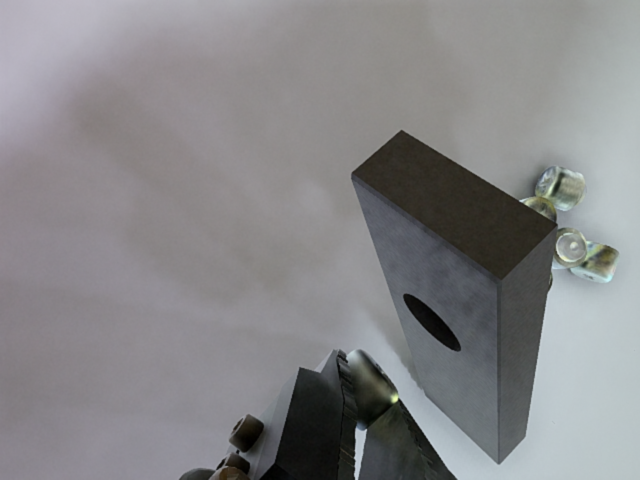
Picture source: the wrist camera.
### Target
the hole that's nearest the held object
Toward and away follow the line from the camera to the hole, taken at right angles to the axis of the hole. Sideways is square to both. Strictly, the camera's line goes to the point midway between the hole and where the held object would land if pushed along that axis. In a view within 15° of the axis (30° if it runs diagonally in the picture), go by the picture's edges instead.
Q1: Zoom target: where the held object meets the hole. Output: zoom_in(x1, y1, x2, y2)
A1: zoom_in(310, 270, 470, 430)
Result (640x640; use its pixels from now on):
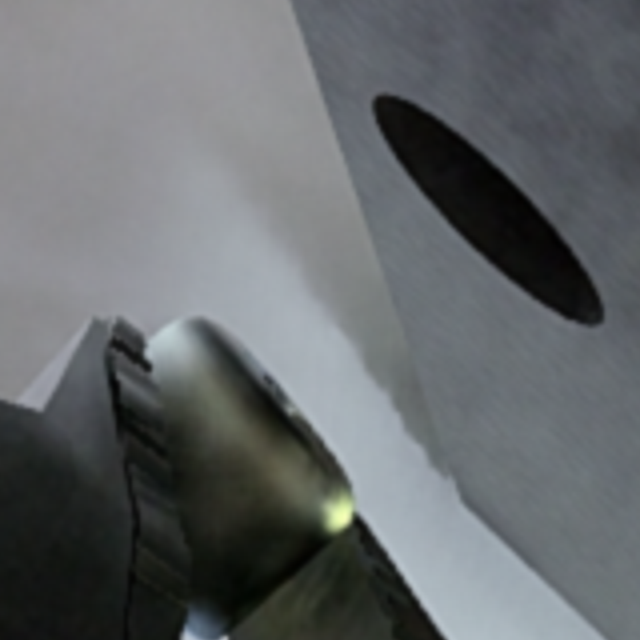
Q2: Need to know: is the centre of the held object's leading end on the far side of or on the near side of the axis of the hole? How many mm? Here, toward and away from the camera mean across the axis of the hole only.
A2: far side, 3.1 mm
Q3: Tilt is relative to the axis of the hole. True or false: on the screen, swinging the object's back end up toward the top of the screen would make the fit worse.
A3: True
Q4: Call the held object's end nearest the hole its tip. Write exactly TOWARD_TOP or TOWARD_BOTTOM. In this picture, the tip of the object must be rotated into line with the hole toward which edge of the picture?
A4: TOWARD_TOP
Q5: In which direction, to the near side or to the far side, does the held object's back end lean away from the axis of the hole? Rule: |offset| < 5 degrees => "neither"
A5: far side
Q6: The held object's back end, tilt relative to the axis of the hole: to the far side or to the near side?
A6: far side
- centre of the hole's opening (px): (484, 210)
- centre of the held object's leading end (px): (285, 401)
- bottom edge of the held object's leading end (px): (371, 505)
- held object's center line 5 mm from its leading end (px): (217, 458)
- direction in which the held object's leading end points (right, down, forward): [0.76, -0.65, 0.00]
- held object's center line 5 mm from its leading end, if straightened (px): (221, 463)
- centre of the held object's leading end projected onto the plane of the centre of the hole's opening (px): (474, 217)
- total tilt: 12 degrees
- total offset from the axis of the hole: 3.1 mm
